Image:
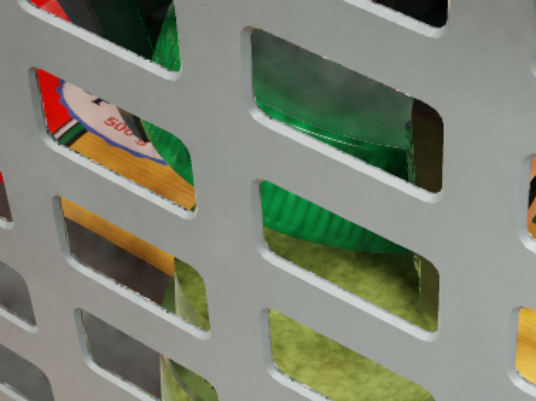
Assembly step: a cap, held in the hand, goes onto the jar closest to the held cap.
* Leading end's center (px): (317, 147)
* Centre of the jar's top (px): (330, 250)
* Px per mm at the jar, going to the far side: 3.5
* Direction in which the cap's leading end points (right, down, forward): [-0.34, 0.83, 0.44]
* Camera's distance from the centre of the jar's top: 31.7 cm
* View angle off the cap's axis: 62.1°
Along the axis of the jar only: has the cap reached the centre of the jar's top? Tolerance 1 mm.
No
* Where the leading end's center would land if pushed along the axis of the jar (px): (314, 241)
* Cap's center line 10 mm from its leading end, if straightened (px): (318, 104)
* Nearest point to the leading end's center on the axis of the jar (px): (333, 156)
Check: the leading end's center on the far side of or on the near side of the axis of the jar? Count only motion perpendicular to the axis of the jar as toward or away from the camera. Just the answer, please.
Far side
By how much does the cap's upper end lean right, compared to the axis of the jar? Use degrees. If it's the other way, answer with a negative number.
15.6
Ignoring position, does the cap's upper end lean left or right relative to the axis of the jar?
Right
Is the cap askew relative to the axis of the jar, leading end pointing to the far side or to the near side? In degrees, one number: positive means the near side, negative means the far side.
9.6
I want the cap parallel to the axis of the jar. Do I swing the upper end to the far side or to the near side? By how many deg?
9.6° to the near side
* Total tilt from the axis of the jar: 18.3°
